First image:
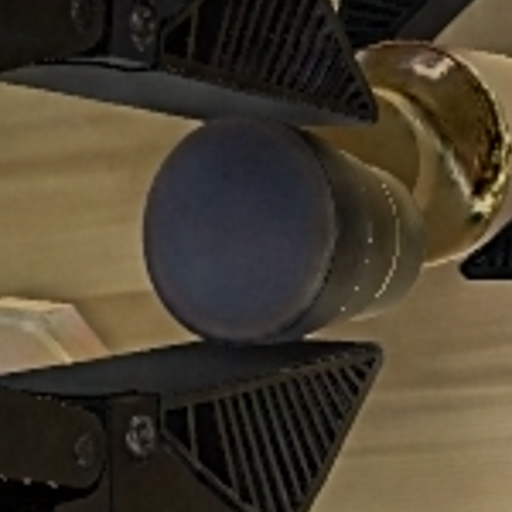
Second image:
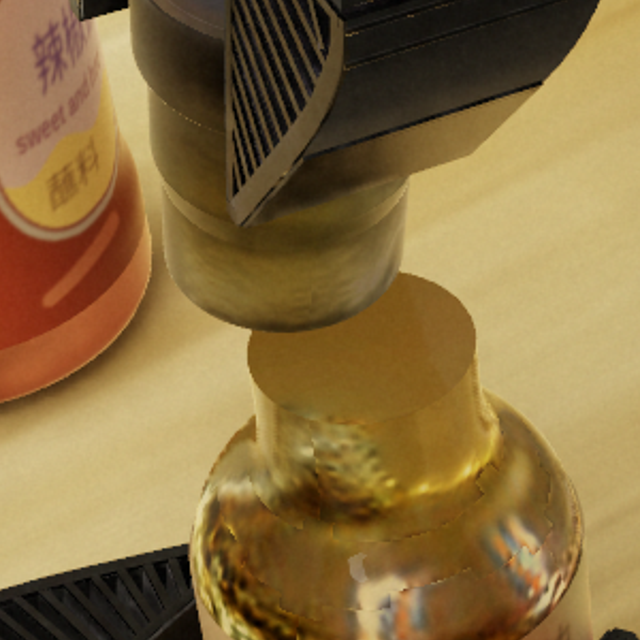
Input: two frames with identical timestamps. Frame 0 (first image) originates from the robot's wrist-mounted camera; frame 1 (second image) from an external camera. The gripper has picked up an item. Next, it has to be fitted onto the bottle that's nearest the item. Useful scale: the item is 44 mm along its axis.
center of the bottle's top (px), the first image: [353, 160]
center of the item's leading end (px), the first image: [356, 242]
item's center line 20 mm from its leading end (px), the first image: [307, 238]
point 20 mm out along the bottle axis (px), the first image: [312, 165]
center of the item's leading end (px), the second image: [284, 246]
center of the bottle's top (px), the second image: [361, 344]
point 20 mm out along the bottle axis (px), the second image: [342, 201]
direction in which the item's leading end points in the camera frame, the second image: [-0.01, 0.72, 0.70]
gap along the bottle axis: 5 mm
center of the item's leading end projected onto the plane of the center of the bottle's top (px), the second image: [289, 280]
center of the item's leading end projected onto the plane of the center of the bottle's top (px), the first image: [365, 239]
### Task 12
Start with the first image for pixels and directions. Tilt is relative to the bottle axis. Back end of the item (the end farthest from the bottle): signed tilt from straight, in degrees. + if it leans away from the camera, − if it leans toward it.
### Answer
2.4°
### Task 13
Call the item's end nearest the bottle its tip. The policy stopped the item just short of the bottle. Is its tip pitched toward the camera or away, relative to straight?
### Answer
Its tip is pitched toward the camera.
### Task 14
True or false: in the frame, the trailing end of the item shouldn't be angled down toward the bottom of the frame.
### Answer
False
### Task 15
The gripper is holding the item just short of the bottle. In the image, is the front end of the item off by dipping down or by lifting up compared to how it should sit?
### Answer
down
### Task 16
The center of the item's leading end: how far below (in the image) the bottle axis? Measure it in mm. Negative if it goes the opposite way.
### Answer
14
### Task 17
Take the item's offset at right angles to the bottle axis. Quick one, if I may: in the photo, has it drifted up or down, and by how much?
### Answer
Down, 14 mm
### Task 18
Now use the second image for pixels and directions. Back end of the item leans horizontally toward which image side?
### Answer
Right
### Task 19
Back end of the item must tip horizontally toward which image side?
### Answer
Left
